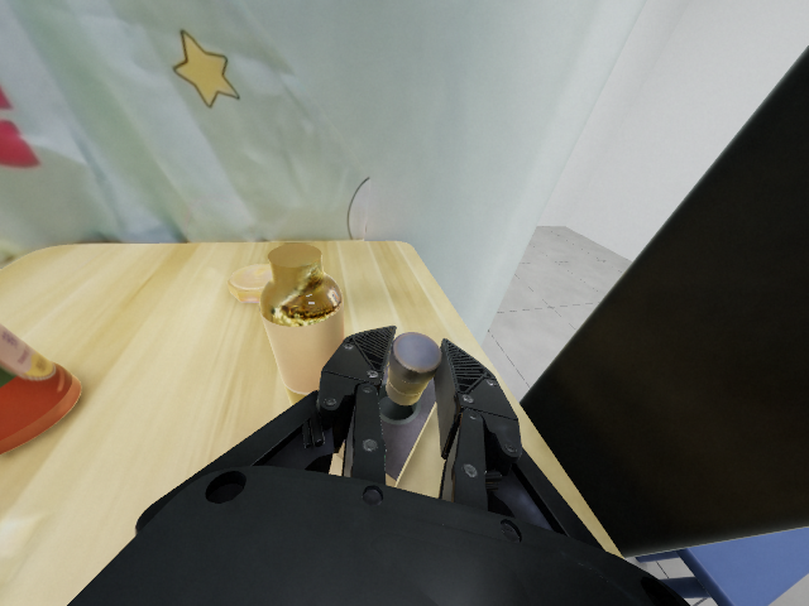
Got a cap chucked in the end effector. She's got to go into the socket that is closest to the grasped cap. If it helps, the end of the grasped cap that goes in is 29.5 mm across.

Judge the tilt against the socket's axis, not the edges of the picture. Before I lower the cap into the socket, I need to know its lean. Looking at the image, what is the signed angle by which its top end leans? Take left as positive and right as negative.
-3.6°

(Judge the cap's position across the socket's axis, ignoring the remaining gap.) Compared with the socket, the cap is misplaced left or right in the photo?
Right

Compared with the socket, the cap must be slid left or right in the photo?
Left

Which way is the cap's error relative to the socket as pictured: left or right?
Right
